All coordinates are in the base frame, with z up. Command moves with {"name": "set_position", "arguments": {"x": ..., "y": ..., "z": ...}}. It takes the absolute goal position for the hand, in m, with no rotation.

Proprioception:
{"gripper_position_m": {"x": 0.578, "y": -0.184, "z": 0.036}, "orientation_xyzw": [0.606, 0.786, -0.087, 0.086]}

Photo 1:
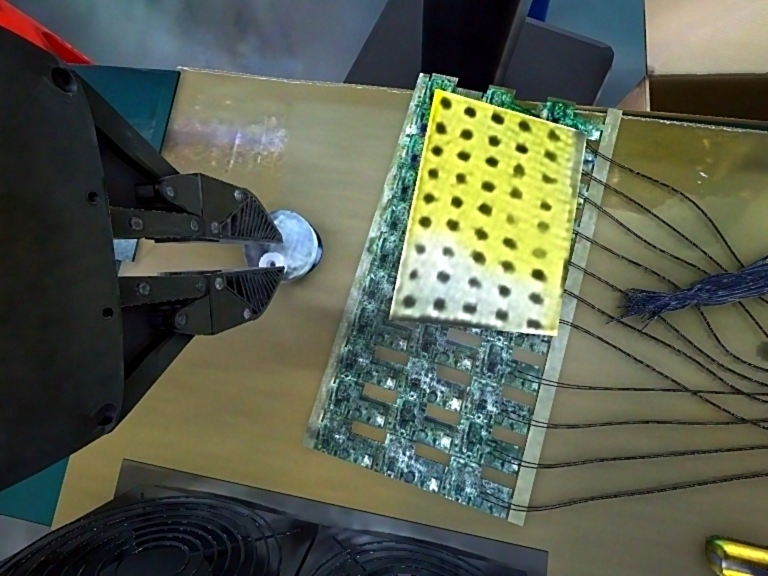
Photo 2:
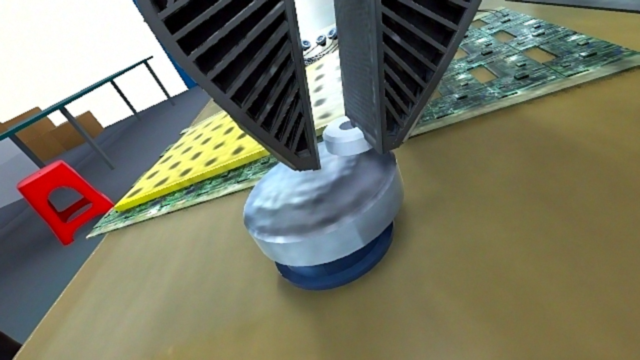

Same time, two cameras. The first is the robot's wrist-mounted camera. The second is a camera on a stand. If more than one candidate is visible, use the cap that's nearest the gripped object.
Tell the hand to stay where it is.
{"name": "set_position", "arguments": {"x": 0.578, "y": -0.184, "z": 0.036}}
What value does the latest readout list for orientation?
[0.606, 0.786, -0.087, 0.086]
